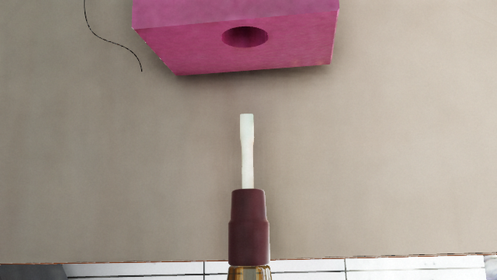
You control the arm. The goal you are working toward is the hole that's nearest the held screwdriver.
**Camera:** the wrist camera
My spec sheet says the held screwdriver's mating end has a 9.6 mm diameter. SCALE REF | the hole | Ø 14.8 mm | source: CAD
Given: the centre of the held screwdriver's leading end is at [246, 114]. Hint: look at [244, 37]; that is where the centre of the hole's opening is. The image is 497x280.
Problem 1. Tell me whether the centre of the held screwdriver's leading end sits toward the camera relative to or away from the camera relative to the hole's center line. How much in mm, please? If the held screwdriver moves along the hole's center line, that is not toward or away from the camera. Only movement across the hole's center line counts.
toward, 2.3 mm
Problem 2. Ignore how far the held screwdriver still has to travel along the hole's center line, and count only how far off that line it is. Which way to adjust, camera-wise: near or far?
Far.
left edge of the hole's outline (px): [220, 38]
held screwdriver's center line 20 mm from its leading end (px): [247, 182]
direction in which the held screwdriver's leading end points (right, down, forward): [-0.02, -0.97, 0.23]
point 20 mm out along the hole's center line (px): [246, 100]
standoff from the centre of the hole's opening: 25.0 mm
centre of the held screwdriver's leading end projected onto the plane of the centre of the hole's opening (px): [244, 34]
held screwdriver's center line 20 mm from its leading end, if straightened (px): [248, 183]
